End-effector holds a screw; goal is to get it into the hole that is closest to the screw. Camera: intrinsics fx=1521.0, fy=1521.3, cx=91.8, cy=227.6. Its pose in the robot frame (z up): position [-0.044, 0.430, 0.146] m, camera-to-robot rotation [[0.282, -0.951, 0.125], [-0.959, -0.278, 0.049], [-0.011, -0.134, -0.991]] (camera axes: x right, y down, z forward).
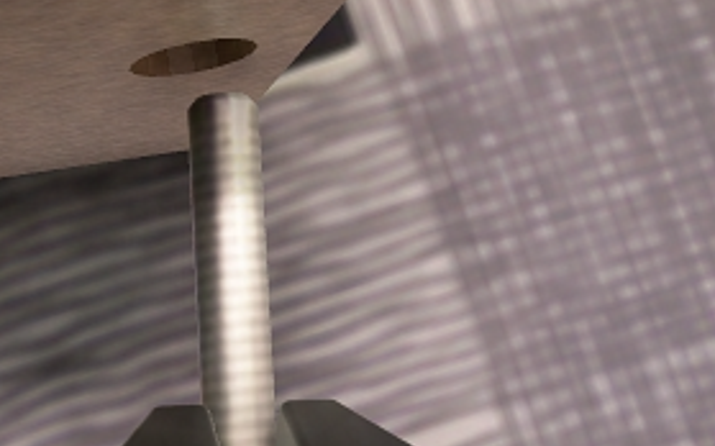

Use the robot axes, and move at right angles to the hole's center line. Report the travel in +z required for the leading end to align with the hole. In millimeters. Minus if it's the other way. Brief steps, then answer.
Move right ≈ -1.6 mm, along [0.44, -0.89, 0.10]
Move away from the camera ≈ -5.1 mm, along [0.05, -0.09, -0.99]
z: -1.6 × 0.1 + -5.1 × -0.99 = 4.9 mm
So: +4.9
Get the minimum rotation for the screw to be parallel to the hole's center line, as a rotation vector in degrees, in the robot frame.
[0, 0, 7]
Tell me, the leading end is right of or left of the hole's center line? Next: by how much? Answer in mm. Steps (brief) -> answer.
Leading end at x=221, y=98, hole at x=193, y=58
Gap along the axis ≈ 2.4 mm
Pushed straight in, it lands at x=216, y=69
Its miss has a component of 20.7 px right
Scale that way ≈ 13.18 px/mm
Offset = 20.7 / 13.18 = 1.6 mm
So: Right, 1.6 mm
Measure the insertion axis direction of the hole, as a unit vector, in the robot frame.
[0.90, 0.44, 0.00]
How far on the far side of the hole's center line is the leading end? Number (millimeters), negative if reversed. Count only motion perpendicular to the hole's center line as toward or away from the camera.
+5.1
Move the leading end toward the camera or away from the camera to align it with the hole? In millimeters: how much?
Toward, 5.1 mm
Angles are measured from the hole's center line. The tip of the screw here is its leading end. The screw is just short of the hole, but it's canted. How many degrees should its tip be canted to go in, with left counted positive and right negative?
+7°
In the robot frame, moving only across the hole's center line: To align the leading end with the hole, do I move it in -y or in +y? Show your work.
Move right ≈ -1.6 mm, along [0.44, -0.89, 0.10]
Move away from the camera ≈ -5.1 mm, along [0.05, -0.09, -0.99]
y: -1.6 × -0.89 + -5.1 × -0.09 = 1.9 mm
So: +y
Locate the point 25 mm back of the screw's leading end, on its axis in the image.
x=238, y=422
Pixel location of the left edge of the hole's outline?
x=128, y=70
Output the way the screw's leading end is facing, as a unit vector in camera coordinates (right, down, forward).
[-0.04, -0.99, 0.14]
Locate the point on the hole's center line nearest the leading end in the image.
x=198, y=88
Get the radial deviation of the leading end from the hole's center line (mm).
5.4 mm
